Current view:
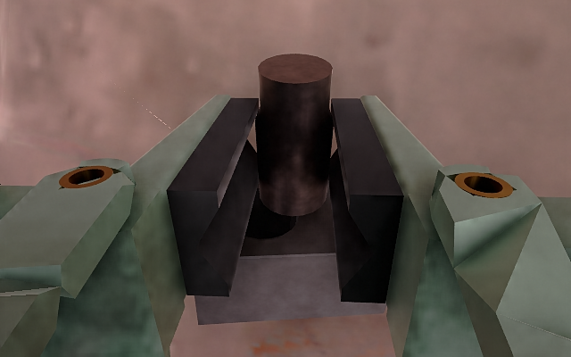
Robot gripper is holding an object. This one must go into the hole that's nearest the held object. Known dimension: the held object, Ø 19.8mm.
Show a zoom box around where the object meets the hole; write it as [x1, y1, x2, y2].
[170, 40, 420, 290]
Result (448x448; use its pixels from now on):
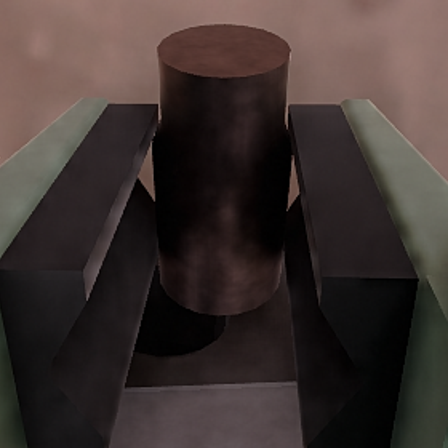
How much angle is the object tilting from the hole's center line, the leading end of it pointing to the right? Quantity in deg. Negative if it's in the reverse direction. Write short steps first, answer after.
Leading end at [219, 272]
30 mm back along its center line: [222, 106]
If it were straight, that would be at [238, 101]
The difference has a component of 15.3 px to the left
At about 7.36 px/mm, that's 15.3 / 7.36 = 2.1 mm
Its back end leans asin(2.1 / 30) = 4° that way, so its leading end points to the right
Answer: 4
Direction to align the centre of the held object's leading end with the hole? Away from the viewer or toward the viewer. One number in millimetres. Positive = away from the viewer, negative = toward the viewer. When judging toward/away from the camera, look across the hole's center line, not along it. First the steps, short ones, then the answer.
Leading end at [219, 272], hole at [163, 307]
Gap along the axis ≈ 9.0 mm
Pushed straight in, it lands at [215, 312]
Its miss has a component of 1.8 px toward the viewer
Scale that way ≈ 3.89 px/mm
Offset = 1.8 / 3.89 = 0.5 mm
Answer: 0.5
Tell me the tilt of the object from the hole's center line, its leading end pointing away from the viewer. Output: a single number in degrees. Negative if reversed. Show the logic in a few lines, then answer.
If it were straight, the object would be seen about 51° from end-on
It's seen about 48° from end-on
Its back end leans 51 - 48 = 3° toward the viewer, so its leading end points away from the viewer
Answer: 3
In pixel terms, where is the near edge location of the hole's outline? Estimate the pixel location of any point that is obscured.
[157, 356]
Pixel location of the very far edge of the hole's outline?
[169, 265]
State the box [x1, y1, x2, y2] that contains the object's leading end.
[159, 234, 280, 315]
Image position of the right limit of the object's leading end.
[280, 273]
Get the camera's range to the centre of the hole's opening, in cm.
11.1 cm
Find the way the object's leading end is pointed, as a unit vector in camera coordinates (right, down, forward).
[0.00, 0.77, 0.64]
